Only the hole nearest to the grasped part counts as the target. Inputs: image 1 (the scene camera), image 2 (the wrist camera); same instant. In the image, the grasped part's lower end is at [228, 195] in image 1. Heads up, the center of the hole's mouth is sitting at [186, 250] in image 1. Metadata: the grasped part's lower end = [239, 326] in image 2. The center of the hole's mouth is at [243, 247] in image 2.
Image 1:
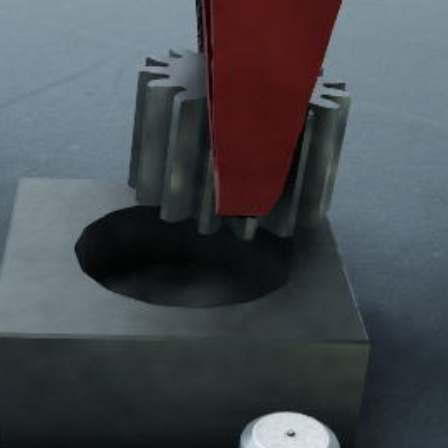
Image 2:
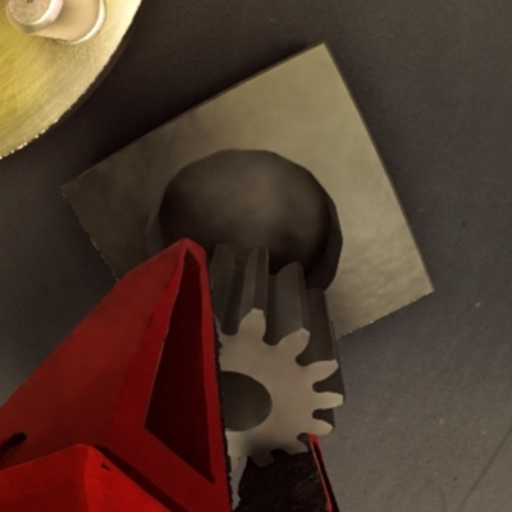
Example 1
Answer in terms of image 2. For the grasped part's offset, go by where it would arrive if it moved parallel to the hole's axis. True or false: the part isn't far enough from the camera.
False
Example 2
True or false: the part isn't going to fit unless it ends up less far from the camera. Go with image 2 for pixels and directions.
True
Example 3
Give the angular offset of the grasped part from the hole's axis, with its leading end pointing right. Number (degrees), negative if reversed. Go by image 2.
3
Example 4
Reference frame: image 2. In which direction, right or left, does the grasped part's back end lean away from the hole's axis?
left
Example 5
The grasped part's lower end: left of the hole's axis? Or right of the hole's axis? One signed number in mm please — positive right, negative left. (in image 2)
-0.2
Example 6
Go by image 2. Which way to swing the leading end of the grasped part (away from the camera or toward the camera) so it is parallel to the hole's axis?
away
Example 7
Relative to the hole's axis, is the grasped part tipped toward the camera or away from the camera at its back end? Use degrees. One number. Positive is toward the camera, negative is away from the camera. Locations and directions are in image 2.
-3
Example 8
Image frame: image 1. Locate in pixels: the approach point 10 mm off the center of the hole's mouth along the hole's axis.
[189, 205]
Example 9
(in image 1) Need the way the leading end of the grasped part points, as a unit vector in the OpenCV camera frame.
[-0.10, 0.86, 0.50]
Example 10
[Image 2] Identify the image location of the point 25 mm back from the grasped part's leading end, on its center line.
[228, 400]
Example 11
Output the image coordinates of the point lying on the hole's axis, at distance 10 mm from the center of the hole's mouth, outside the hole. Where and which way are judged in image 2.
[243, 265]
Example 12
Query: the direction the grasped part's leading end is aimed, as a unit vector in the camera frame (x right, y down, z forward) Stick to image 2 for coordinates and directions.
[0.06, -0.34, 0.94]
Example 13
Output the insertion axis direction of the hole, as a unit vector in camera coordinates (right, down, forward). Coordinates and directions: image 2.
[0.01, -0.30, 0.95]
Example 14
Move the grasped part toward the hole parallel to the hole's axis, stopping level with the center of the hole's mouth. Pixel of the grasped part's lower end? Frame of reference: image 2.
[239, 314]
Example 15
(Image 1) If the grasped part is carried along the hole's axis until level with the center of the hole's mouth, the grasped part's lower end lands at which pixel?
[226, 217]
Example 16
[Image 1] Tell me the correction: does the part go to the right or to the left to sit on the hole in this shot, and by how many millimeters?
To the left, 7.7 millimeters
